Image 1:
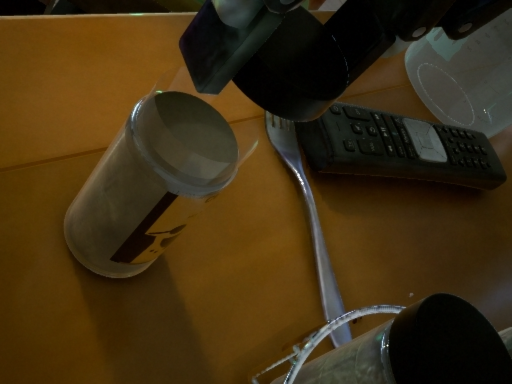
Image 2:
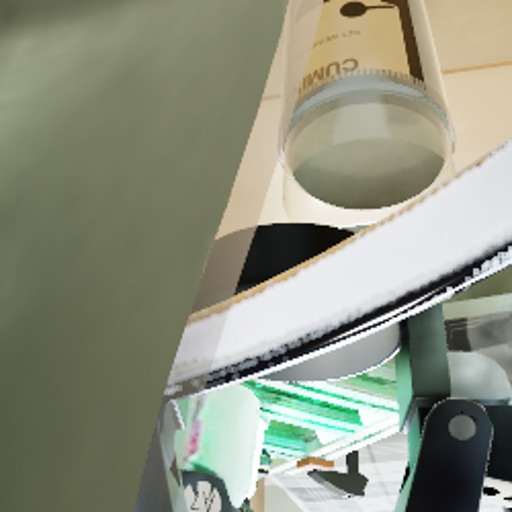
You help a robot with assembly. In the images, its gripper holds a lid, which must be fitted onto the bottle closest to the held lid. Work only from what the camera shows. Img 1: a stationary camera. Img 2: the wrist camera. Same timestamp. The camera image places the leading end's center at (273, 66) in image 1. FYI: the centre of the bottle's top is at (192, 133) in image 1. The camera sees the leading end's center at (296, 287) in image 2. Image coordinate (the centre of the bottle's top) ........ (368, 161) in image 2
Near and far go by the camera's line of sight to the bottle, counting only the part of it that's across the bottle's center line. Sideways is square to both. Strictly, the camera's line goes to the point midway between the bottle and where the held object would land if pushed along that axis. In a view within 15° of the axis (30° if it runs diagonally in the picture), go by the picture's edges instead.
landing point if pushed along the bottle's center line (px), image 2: (298, 174)
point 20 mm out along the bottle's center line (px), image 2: (373, 228)
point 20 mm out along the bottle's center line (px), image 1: (221, 98)
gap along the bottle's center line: 32 mm
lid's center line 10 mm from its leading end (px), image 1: (291, 46)
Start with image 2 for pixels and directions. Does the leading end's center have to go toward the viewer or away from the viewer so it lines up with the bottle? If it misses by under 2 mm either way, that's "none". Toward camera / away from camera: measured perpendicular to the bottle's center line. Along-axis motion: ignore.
toward
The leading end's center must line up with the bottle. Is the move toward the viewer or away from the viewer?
toward
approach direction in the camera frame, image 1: [-0.54, 0.51, 0.67]
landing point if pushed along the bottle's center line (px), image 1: (225, 123)
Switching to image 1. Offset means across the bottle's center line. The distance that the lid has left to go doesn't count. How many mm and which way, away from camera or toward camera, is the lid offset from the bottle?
16 mm away from the camera.
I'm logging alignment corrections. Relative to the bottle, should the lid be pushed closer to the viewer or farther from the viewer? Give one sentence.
It should be pushed closer to the viewer.
